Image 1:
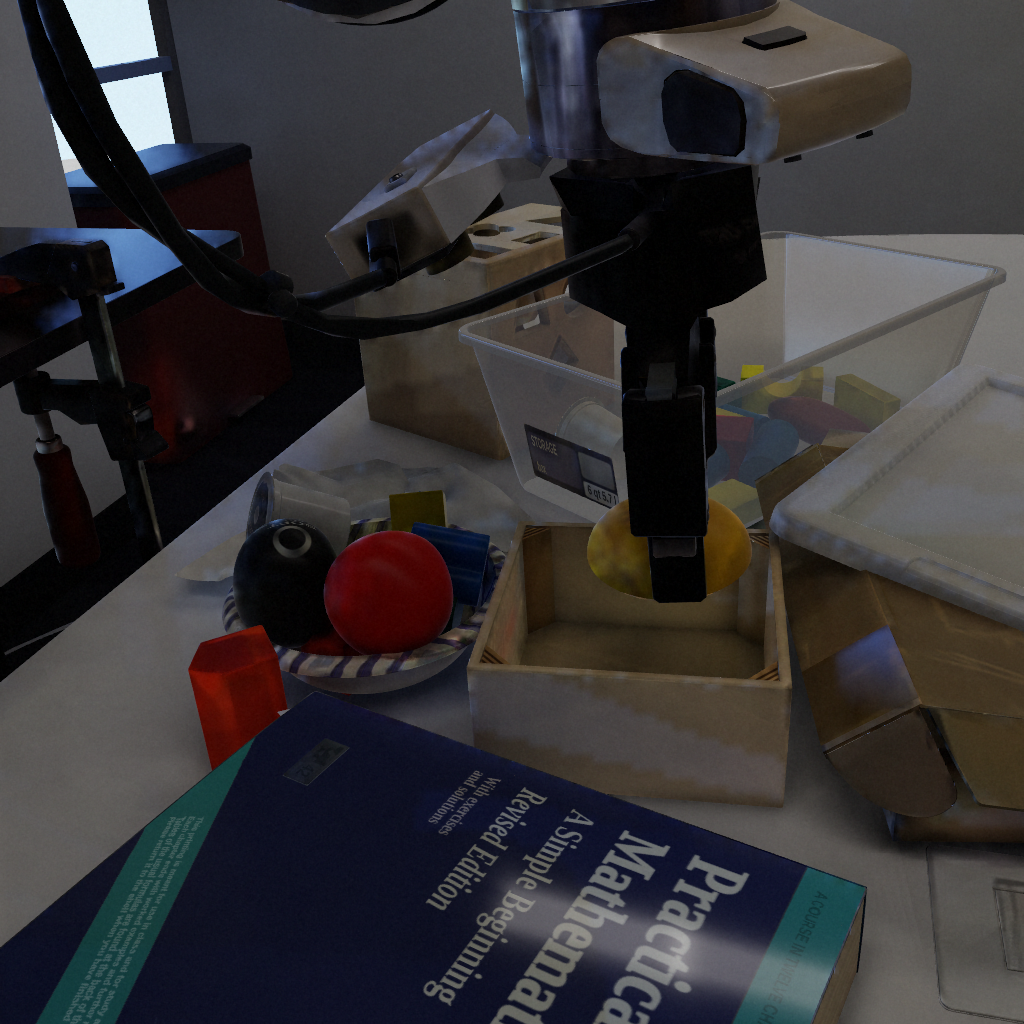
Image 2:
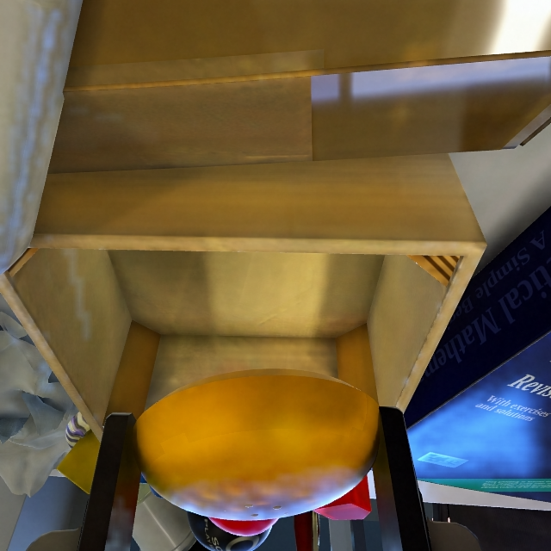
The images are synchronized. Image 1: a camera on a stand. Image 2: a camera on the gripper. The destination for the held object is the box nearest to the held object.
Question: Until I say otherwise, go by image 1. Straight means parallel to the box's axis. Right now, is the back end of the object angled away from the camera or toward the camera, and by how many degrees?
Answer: Toward the camera, 5 degrees

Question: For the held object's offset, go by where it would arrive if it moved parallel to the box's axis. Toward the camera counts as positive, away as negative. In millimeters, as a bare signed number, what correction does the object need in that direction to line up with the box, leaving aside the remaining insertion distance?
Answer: -10

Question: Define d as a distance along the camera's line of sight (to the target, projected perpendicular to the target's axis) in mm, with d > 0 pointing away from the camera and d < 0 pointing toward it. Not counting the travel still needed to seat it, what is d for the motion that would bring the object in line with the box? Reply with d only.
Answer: 10

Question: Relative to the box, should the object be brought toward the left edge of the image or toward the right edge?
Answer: It should be brought toward the left edge.

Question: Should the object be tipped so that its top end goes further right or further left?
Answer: right
